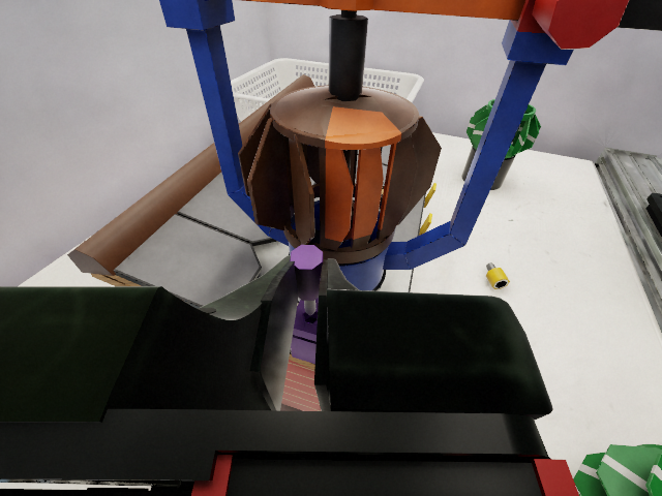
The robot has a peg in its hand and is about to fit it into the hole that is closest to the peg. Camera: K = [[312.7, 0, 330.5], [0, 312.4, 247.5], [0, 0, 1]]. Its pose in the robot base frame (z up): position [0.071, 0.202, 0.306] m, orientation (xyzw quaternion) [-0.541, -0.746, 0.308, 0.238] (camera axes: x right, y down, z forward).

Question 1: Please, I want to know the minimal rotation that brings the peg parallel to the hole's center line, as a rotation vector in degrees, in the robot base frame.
[1, -5, 0]
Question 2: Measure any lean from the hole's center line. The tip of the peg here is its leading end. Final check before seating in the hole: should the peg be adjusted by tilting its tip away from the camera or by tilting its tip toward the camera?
It should be adjusted by tilting its tip 5° toward the camera.
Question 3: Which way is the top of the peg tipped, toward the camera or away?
toward
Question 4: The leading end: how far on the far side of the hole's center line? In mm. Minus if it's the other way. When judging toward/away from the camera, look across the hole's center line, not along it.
0.0
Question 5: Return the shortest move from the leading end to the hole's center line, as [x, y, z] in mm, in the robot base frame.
[0.0, 0.2, 0.0]
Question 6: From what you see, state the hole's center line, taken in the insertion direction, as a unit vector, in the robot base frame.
[0.00, 0.00, -1.00]
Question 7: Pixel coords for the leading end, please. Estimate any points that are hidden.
(310, 313)
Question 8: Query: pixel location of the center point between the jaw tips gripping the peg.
(307, 255)
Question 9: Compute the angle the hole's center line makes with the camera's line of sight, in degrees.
33°
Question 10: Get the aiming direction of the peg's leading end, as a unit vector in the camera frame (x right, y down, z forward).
[-0.01, 0.66, 0.75]
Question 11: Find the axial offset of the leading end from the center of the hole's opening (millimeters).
3.3 mm
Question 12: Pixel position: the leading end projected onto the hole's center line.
(310, 313)
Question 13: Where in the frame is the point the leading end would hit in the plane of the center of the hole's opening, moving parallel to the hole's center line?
(310, 316)
